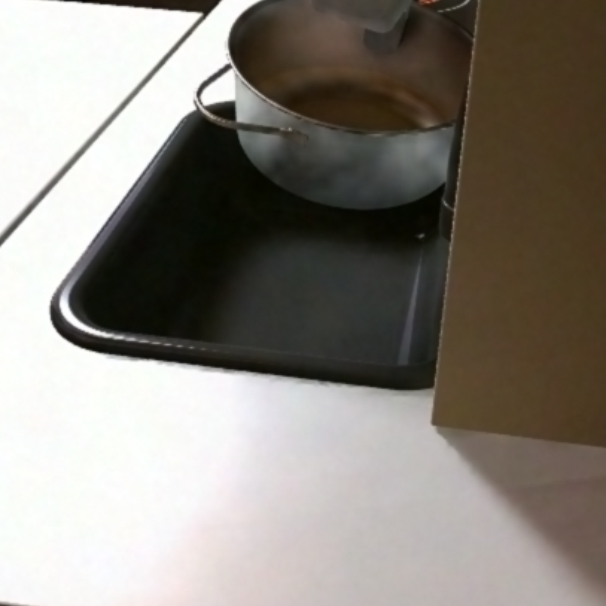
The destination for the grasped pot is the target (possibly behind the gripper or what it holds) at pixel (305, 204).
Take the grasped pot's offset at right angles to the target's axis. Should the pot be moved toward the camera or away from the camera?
toward the camera

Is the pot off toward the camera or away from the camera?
away from the camera

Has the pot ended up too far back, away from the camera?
Yes

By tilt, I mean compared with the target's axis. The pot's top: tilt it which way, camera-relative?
Away from the camera.

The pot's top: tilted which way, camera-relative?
Toward the camera.

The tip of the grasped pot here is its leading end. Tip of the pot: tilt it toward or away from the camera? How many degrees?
Toward, 11°

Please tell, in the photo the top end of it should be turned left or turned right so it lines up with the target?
left

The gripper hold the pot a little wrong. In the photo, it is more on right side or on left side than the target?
Right side
